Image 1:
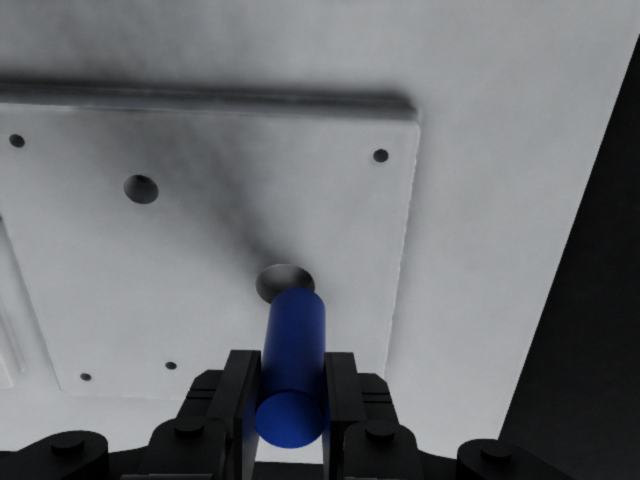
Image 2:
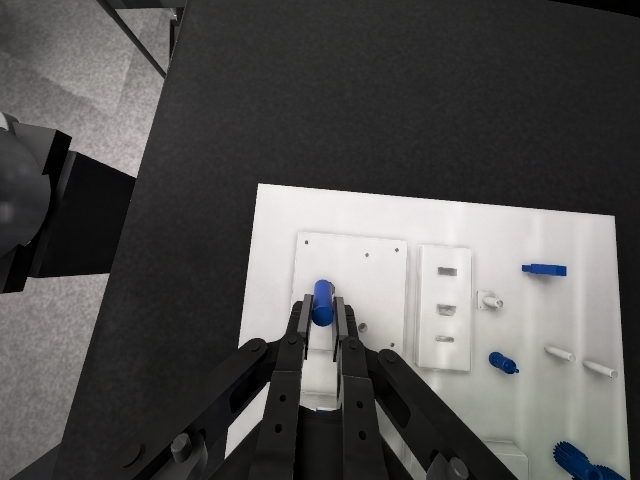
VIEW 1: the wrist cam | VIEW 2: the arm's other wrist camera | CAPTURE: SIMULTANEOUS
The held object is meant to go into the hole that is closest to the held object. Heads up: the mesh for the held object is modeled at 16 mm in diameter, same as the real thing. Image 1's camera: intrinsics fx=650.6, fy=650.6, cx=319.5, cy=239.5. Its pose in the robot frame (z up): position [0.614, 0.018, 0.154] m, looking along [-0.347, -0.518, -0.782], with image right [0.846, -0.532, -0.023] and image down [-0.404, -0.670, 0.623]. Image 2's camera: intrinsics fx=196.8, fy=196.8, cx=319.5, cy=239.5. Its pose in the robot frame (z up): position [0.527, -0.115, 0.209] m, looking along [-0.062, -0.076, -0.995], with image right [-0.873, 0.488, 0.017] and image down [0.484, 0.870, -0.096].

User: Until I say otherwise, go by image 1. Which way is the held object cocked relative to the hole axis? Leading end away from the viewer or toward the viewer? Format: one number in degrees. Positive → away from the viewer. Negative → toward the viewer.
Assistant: 16
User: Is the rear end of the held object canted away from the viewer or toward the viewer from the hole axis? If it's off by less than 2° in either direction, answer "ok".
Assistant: Toward
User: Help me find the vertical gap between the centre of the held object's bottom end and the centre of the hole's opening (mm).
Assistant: 6.4 mm
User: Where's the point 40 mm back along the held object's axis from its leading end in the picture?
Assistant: (291, 395)
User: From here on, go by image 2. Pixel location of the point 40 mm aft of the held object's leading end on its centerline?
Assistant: (322, 309)
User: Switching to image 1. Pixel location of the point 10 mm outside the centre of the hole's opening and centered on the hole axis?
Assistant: (282, 310)
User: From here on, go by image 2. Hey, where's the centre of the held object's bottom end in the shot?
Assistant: (322, 287)
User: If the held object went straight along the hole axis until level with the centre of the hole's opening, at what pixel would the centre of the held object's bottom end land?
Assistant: (322, 286)
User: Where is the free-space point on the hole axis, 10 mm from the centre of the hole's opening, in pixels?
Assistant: (326, 292)
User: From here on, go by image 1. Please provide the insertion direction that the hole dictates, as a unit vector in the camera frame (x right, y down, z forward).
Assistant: [0.02, -0.62, 0.78]
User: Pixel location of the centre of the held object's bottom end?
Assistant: (297, 311)
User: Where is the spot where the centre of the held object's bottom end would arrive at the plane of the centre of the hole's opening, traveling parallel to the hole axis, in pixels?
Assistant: (298, 296)
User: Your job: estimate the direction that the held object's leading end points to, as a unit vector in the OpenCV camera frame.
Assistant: [0.01, -0.39, 0.92]
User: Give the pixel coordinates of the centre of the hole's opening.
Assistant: (285, 286)
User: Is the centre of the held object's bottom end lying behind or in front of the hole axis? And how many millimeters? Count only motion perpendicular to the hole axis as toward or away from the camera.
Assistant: Behind, 3.3 mm
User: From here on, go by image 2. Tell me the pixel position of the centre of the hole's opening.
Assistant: (326, 290)
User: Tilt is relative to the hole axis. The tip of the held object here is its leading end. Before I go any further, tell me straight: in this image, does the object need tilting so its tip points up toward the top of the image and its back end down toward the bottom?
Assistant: No
